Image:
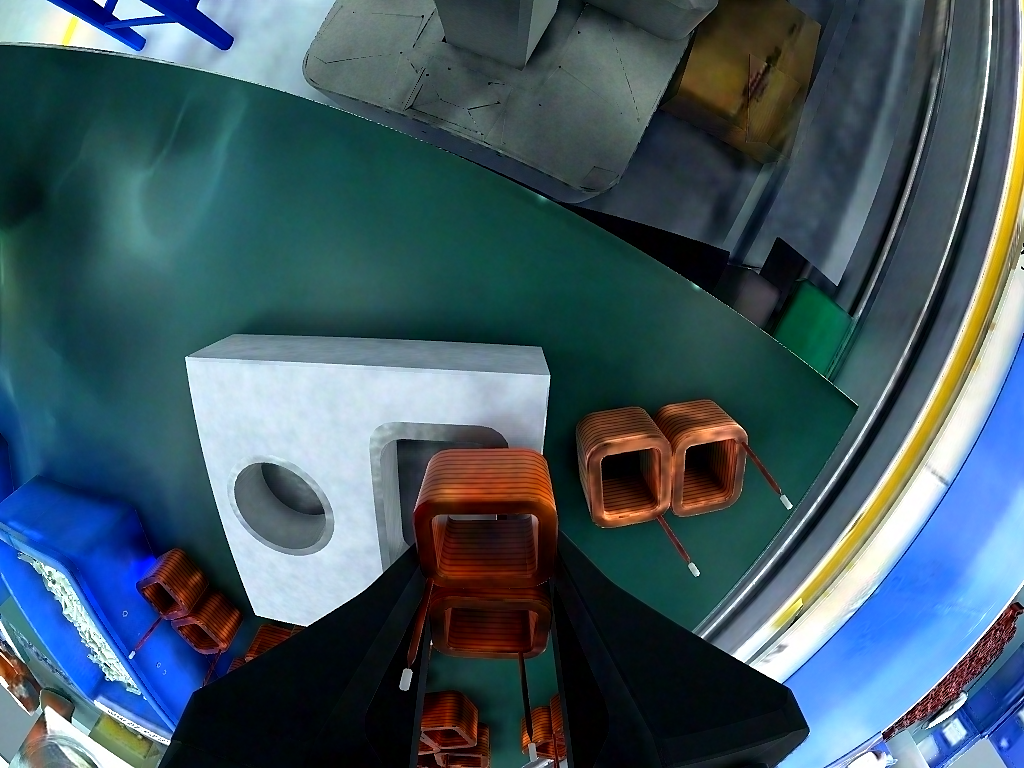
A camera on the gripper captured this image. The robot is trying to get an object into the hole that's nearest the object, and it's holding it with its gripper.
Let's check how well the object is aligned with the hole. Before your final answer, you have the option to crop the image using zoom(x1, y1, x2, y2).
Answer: zoom(250, 240, 760, 750)
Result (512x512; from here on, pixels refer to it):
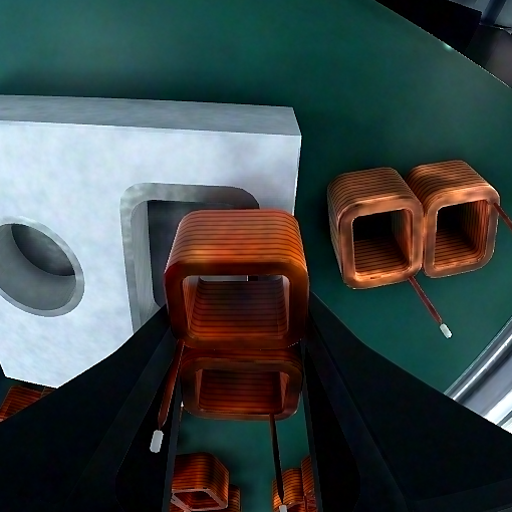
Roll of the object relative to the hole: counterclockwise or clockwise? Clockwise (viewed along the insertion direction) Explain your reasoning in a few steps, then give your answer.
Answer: Across its leading end, its midline runs from (185, 295) to (298, 295)
Matched to the hole, that would run from (184, 292) to (298, 297)
So it's rolled about 3° counterclockwise
So: Counterclockwise
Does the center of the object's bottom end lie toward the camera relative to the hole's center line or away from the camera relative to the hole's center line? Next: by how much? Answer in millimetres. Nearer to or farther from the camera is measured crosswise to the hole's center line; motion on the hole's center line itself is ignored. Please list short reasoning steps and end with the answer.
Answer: Leading end at (241, 295), hole at (191, 288)
Gap along the axis ≈ 5.6 mm
Pushed straight in, it lands at (241, 283)
Its miss has a component of 11.1 px toward the camera
Scale that way ≈ 2.78 px/mm
Offset = 11.1 / 2.78 = 4.0 mm
So: Toward, 4.0 mm
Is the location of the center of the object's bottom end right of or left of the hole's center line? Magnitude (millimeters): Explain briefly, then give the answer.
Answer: Leading end at (241, 295), hole at (191, 288)
Gap along the axis ≈ 5.6 mm
Pushed straight in, it lands at (241, 283)
Its miss has a component of 49.8 px right
Scale that way ≈ 3.58 px/mm
Offset = 49.8 / 3.58 = 13.9 mm
So: Right, 13.9 mm
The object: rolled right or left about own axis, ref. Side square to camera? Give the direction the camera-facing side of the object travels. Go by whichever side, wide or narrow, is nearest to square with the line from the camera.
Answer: Left
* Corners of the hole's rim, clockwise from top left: (128, 197), (253, 205), (244, 357), (144, 350)
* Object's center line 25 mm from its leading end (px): (239, 363)
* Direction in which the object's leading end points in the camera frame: [-0.02, -0.33, 0.94]
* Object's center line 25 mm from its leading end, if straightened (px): (239, 363)
